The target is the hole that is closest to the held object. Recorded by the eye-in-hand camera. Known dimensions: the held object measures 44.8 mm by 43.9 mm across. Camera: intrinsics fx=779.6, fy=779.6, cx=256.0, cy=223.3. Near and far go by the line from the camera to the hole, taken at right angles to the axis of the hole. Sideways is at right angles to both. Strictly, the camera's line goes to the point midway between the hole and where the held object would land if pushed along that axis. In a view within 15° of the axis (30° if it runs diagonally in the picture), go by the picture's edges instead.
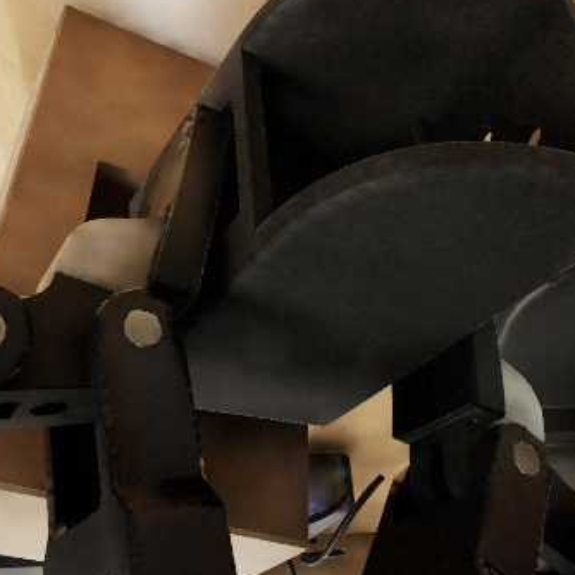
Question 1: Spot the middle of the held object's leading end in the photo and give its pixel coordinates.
(225, 312)

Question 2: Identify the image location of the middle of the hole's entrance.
(181, 272)

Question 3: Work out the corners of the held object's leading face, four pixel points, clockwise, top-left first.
(129, 200), (305, 246), (326, 429), (121, 399)

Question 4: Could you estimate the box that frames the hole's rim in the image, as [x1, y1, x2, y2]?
[59, 159, 275, 395]

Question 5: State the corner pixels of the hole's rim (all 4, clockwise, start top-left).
(98, 159), (275, 221), (271, 395), (59, 339)

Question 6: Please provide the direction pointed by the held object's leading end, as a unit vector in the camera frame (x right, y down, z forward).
[-0.48, 0.53, 0.70]

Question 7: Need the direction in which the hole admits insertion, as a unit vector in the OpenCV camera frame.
[-0.46, 0.54, 0.70]

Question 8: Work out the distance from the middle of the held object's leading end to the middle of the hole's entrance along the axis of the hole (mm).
8.3 mm

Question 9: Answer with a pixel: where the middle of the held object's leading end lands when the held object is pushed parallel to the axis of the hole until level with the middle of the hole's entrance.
(209, 330)

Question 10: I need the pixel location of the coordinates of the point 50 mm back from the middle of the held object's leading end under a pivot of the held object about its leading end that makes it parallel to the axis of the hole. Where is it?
(359, 170)

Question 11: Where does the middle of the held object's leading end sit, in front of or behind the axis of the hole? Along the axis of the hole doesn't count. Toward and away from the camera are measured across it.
In front

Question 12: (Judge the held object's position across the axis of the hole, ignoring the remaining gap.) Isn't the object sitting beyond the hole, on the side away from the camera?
No

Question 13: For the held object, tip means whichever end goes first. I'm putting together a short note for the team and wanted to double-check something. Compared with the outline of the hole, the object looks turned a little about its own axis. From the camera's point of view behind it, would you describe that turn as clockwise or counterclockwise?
Counterclockwise

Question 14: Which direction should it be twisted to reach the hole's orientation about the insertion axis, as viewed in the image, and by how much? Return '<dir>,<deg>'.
clockwise,6

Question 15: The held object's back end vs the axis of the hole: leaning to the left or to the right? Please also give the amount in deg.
Right, 1°

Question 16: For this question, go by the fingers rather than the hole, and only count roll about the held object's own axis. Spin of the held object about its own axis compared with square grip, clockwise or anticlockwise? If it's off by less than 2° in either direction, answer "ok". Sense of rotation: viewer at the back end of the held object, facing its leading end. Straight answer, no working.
Anticlockwise

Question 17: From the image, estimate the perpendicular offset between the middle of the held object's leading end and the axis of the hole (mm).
14.5 mm
